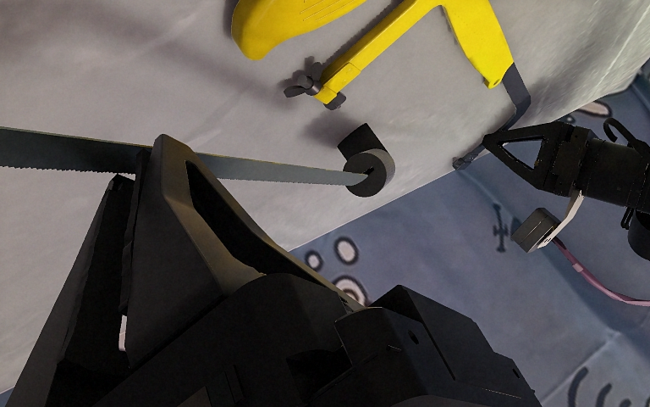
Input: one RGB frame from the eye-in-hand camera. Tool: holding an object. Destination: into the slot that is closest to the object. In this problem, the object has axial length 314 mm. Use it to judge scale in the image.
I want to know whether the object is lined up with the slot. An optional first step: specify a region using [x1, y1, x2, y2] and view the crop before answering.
[330, 130, 430, 230]
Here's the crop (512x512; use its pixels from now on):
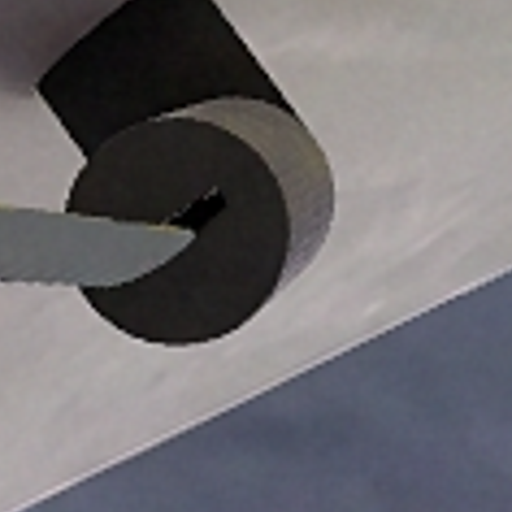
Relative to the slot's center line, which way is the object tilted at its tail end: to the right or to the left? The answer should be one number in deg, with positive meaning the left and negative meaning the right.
8
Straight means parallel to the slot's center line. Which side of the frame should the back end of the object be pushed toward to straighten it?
Right
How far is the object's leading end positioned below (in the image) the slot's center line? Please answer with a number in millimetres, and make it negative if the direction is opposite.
1
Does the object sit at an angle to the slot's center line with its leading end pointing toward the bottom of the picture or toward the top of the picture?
down
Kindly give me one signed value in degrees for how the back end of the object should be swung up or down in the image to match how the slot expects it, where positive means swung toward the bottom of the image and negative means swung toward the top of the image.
+7°
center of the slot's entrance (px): (175, 232)
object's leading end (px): (162, 260)
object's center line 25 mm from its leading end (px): (94, 254)
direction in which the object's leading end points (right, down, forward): [0.35, -0.01, 0.94]
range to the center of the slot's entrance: 38.6 cm
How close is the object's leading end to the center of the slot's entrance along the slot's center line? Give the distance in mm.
Unclear from nearly end-on: roughly 4 to 43 mm. A look from the side would settle it.
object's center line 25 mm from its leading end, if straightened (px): (127, 282)
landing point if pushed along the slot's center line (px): (198, 238)
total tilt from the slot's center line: 11°
